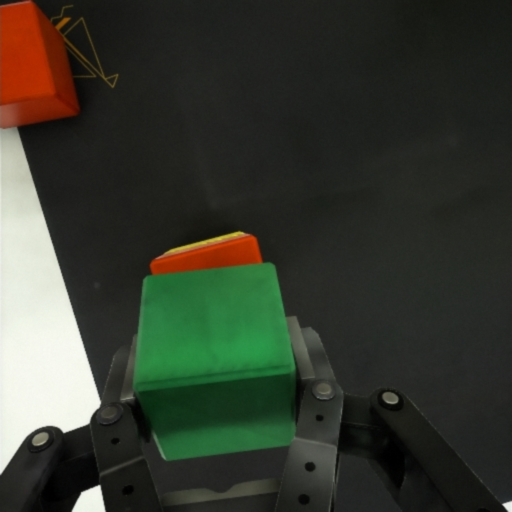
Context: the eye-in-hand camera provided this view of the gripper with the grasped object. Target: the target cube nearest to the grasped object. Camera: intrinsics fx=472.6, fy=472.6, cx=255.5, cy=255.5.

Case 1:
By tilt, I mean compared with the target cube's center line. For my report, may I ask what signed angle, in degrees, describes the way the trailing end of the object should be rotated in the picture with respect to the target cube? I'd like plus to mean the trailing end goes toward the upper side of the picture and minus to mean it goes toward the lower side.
+37°
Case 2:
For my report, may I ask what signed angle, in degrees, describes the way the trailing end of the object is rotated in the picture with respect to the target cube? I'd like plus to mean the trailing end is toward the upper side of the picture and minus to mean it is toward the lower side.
-37°
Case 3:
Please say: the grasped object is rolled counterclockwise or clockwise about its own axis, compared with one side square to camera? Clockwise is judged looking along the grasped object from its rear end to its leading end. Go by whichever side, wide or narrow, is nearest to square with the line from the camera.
Counterclockwise
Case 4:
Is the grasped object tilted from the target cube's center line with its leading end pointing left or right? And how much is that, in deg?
Left, 2 degrees
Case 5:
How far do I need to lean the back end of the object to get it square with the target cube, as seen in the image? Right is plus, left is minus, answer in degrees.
-2°
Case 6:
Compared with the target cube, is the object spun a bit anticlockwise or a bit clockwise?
clockwise
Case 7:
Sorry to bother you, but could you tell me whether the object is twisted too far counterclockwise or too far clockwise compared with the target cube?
Clockwise
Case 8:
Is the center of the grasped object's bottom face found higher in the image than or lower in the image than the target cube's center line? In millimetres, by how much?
Lower, 0.4 mm
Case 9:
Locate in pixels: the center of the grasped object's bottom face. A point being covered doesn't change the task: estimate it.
[216, 309]
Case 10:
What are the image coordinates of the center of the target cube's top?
[216, 300]
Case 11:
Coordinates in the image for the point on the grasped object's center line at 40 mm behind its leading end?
[220, 394]
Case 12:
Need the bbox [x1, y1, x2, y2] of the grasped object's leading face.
[143, 259, 276, 352]
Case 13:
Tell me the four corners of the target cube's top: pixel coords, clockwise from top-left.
[149, 262], [254, 235], [280, 337], [177, 365]
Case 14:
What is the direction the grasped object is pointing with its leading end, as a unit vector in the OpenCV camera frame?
[-0.10, -0.66, 0.74]
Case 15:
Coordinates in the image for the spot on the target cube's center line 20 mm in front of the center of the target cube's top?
[216, 308]
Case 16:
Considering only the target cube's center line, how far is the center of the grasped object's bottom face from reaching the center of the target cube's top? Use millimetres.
Hard to tell from nearly end-on: probably 15 to 37 mm. A side view would help.
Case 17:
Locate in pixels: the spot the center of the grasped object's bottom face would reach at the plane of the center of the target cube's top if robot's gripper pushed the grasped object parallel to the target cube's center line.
[216, 301]
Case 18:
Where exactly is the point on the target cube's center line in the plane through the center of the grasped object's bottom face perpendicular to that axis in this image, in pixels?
[216, 308]
